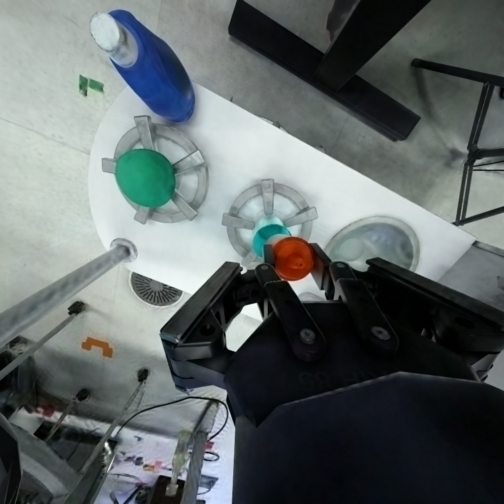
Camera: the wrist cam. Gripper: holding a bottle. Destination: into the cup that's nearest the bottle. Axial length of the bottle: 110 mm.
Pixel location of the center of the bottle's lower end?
(279, 248)

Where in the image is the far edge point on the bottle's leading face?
(282, 262)

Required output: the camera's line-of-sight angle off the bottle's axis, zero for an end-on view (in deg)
10

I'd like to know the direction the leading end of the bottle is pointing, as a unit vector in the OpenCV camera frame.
[0.04, -0.17, 0.98]

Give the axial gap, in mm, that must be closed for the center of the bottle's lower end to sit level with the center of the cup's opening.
Unclear from this far: roughly 1 to 27 mm. A closer look would help.

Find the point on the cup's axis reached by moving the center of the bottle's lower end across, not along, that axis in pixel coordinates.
(273, 244)

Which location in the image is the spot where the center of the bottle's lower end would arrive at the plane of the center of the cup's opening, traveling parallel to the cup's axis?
(278, 246)

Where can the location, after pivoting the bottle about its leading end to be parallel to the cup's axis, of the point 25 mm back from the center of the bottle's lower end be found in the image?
(281, 257)

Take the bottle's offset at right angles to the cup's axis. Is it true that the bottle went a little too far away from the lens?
Yes

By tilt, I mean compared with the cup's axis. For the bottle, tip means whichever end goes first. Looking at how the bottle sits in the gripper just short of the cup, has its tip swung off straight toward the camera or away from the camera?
Its tip has swung 13° away from the camera.

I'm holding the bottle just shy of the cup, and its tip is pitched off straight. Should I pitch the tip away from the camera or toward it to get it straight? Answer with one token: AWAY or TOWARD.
TOWARD
